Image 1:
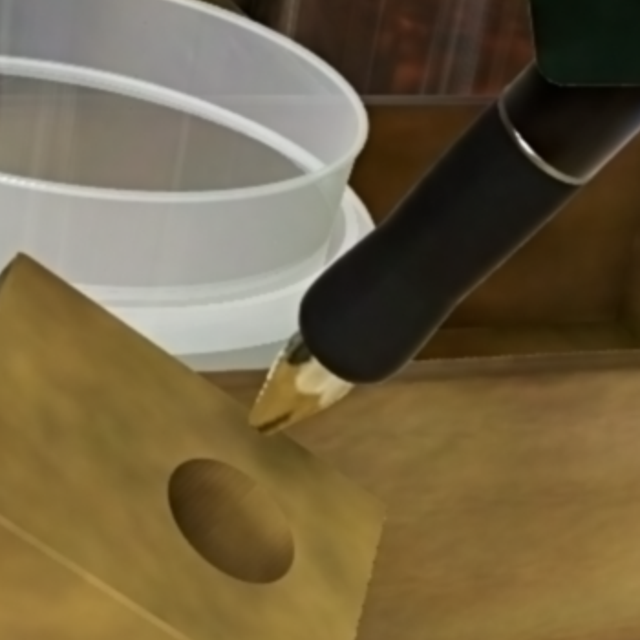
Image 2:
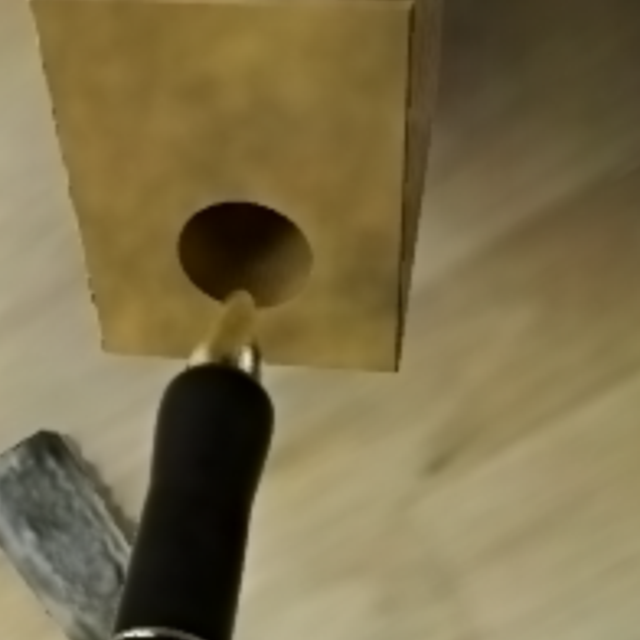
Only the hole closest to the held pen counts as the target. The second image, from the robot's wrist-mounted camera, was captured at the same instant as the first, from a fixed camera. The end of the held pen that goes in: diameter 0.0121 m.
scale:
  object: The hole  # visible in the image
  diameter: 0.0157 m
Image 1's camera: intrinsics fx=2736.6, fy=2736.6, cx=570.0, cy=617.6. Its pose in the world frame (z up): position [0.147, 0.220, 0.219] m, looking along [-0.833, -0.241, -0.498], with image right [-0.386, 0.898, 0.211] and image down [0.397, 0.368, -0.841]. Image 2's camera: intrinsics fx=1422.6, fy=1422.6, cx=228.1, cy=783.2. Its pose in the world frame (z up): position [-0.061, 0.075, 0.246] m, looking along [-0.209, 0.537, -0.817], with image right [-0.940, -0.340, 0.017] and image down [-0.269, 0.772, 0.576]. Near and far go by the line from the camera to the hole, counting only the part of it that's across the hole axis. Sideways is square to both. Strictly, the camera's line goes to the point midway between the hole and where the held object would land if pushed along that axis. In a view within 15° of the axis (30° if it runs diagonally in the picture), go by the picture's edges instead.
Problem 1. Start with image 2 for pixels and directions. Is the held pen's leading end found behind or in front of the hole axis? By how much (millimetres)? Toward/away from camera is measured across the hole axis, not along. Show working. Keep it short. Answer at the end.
Image 2: leading end at (240, 297), hole at (245, 257)
Image 1: leading end at (258, 425), hole at (232, 520)
Let g be the gap along the axis, d the offset away from image 2's camera, and s the offset to the right in image 2
s ≈ 0.4 mm
In image 2 it looks 4.1 mm out along the axis: 0.7 g + 0.72 d = 4.1
In image 1 it looks -4.9 mm across the axis (down is positive): 1.0 d - 0.08 s = -4.9
Solving: g = 10.9 mm, d = -4.9 mm
So: 4.9 mm in front
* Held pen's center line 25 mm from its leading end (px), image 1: (407, 275)
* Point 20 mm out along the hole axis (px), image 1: (345, 408)
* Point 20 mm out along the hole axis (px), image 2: (217, 390)
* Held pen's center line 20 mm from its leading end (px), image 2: (211, 442)
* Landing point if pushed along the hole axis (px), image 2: (255, 225)
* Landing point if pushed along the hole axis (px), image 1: (198, 487)
